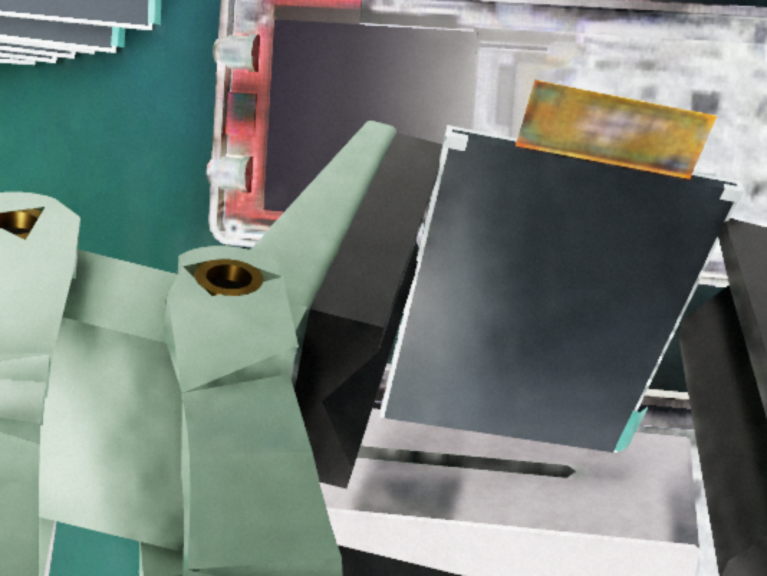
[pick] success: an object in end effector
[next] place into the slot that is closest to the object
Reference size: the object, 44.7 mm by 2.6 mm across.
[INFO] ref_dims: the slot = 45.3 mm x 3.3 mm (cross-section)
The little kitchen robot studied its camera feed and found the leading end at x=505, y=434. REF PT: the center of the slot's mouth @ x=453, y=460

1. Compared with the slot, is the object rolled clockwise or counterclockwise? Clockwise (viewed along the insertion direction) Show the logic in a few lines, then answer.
Across its leading end, its midline runs from x=379, y=416 to x=626, y=451
Matched to the slot, that would run from x=382, y=403 to x=627, y=464
So it's rolled about 7° counterclockwise
Answer: Counterclockwise

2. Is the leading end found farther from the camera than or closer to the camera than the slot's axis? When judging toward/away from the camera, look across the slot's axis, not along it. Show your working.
Leading end at x=505, y=434, slot at x=453, y=460
Gap along the axis ≈ 10.6 mm
Pushed straight in, it lands at x=504, y=478
Its miss has a component of 17.8 px closer to the camera
Scale that way ≈ 3.98 px/mm
Offset = 17.8 / 3.98 = 4.5 mm
Answer: Closer

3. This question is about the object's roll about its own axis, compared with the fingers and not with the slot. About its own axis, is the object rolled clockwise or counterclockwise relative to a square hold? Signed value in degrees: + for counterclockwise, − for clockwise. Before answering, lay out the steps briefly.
Across its leading end, its midline runs from x=379, y=416 to x=626, y=451
Square in the fingers, that would run from x=382, y=404 to x=627, y=464
So it's rolled about 7° counterclockwise
Answer: 7

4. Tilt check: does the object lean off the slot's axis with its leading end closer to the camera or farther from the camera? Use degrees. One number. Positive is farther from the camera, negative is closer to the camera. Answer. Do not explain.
9

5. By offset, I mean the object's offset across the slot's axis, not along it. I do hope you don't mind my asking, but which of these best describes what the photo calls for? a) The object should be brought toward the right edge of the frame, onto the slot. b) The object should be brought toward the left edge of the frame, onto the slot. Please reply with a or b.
b

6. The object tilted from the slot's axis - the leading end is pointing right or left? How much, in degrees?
Left, 11 deg
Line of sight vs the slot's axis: 46 deg
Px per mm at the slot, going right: 5.4
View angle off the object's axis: 40 deg
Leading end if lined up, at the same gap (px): x=453, y=416
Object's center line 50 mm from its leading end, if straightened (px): x=511, y=183
